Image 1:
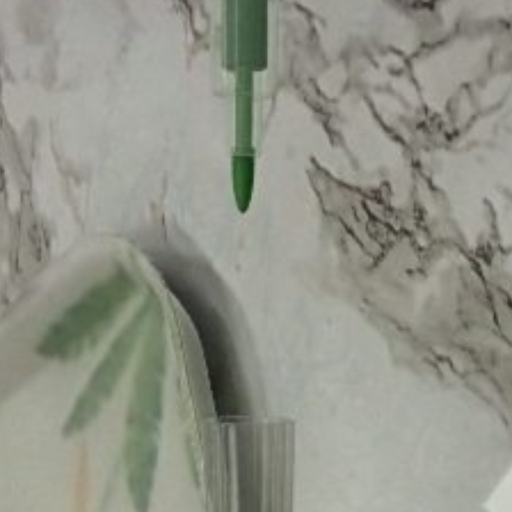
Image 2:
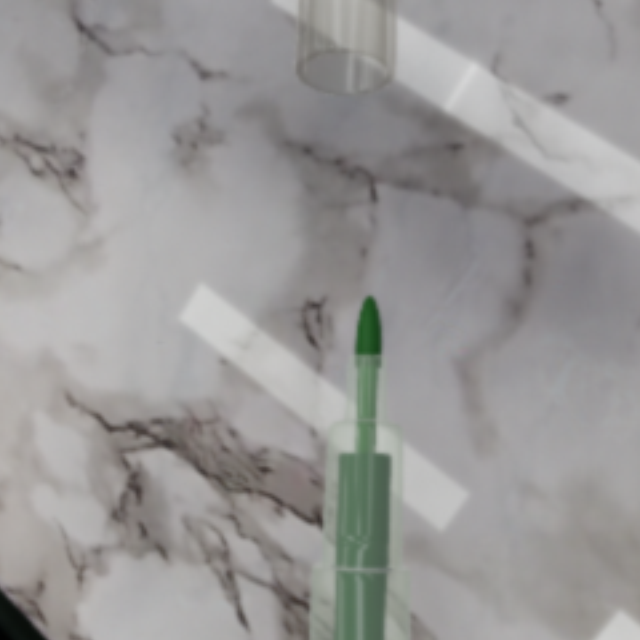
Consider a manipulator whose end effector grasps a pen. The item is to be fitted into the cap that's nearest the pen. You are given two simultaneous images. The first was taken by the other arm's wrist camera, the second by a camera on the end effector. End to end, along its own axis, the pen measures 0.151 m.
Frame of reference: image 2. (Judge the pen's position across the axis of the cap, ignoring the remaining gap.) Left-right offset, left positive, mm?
-3 mm
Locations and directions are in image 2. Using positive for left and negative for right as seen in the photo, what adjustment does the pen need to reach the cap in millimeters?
+3 mm
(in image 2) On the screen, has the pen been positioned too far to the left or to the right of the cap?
It has been positioned too far to the right.
